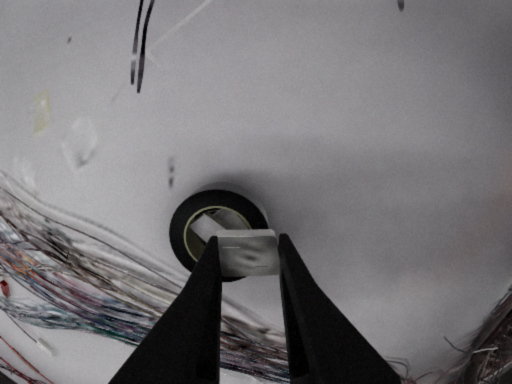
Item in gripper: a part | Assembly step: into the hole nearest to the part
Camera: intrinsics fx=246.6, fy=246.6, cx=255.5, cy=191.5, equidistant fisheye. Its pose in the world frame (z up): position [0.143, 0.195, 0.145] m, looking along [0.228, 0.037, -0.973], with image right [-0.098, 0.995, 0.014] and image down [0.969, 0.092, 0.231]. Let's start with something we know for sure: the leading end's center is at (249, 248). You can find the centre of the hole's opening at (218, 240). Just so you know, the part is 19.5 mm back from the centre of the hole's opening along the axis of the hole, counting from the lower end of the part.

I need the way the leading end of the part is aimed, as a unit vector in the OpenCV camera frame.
[-0.03, -0.22, 0.97]

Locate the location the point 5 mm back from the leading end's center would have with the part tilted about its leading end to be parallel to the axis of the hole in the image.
(249, 253)

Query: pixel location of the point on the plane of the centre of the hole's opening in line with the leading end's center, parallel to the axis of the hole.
(249, 232)

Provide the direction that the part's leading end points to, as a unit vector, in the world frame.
[0.01, -0.01, -1.00]

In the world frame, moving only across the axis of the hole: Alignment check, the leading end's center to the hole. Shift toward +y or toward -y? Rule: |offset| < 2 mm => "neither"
-y

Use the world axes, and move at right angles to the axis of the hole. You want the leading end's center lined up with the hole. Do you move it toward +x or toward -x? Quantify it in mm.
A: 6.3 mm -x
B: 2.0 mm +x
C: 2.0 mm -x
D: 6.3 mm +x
D

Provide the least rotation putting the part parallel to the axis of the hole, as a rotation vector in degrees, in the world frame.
[1, 1, 0]

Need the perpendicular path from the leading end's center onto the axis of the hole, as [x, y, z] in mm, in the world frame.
[6.3, -17.0, 0.0]

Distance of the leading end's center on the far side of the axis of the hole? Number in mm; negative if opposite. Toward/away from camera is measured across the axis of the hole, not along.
-7.8

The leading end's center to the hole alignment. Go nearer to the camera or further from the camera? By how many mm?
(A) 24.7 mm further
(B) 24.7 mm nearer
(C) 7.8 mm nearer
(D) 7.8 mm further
D
